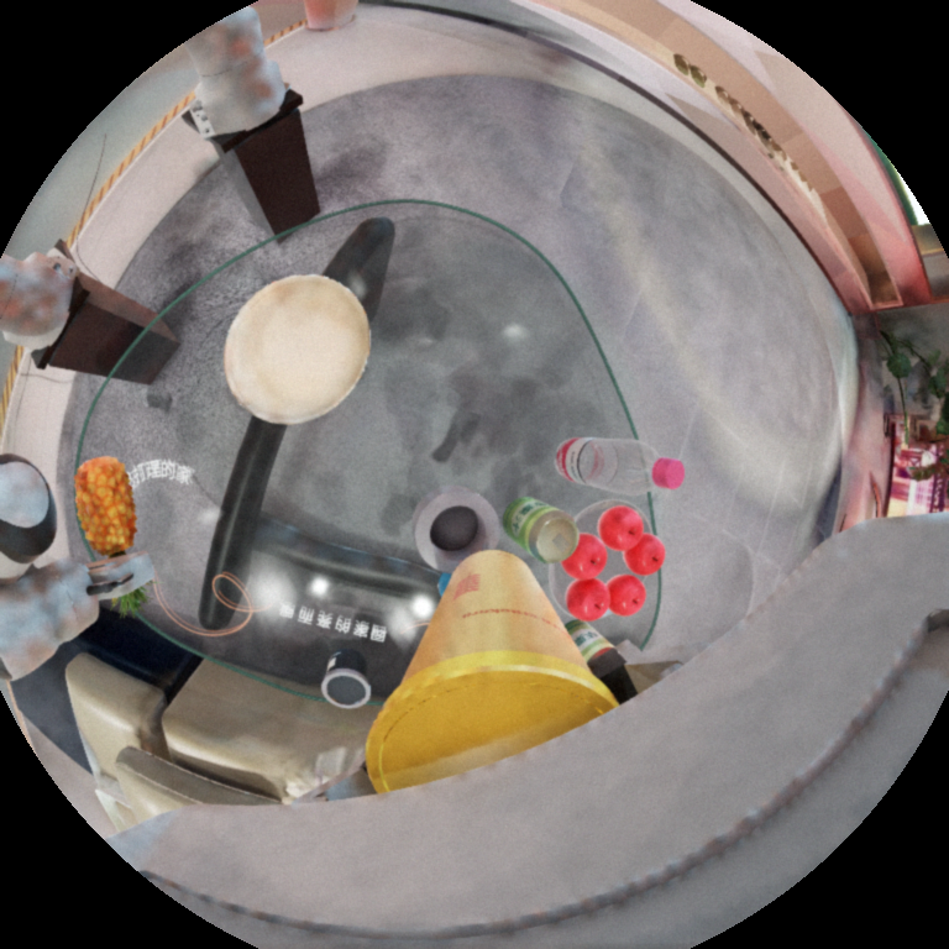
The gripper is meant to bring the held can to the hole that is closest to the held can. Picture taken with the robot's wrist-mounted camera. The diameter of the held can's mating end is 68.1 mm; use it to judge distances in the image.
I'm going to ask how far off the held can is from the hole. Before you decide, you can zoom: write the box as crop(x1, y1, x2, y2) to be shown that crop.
crop(340, 460, 790, 910)
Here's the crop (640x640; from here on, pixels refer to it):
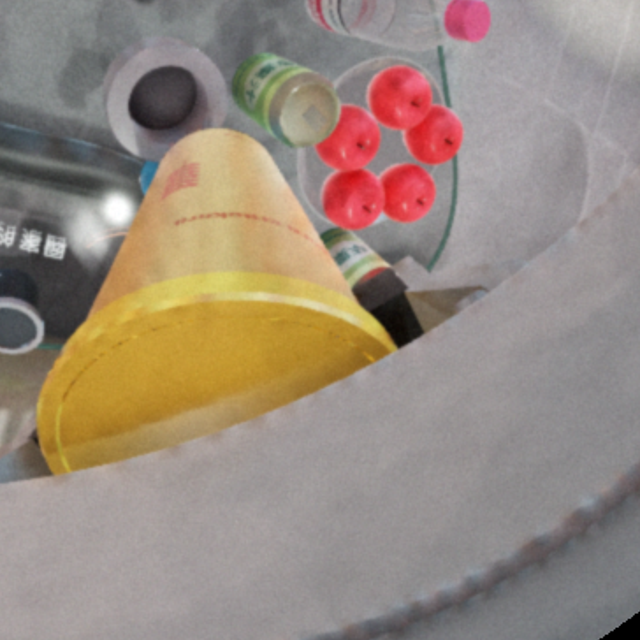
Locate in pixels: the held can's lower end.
(217, 188)
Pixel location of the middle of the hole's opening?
(168, 105)
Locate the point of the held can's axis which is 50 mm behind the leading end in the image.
(218, 216)
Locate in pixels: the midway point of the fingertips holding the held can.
(229, 375)
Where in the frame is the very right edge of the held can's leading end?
(279, 184)
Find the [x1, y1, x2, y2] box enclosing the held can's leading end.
[155, 127, 279, 245]
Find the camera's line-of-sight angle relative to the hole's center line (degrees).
19.4°
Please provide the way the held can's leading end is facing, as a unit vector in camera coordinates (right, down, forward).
[0.04, 0.07, 1.00]
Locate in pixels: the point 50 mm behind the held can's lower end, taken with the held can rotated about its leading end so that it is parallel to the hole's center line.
(248, 231)
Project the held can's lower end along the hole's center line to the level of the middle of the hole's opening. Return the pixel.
(156, 101)
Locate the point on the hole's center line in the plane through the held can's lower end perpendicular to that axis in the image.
(236, 192)
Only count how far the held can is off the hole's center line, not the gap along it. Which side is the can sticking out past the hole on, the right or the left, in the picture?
left
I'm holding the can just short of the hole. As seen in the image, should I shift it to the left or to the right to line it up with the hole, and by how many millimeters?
To the right, 11 mm
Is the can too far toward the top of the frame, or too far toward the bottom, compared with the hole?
Too far toward the top
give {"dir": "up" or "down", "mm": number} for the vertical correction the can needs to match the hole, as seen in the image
{"dir": "down", "mm": 4}
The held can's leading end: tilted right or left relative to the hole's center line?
Right
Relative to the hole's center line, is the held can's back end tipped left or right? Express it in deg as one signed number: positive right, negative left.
-16.0
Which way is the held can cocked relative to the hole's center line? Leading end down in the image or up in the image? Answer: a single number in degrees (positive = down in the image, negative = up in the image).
10.2
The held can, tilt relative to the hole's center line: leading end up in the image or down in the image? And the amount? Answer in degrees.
Down, 10.2°
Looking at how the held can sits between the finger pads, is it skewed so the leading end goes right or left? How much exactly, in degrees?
0.0°
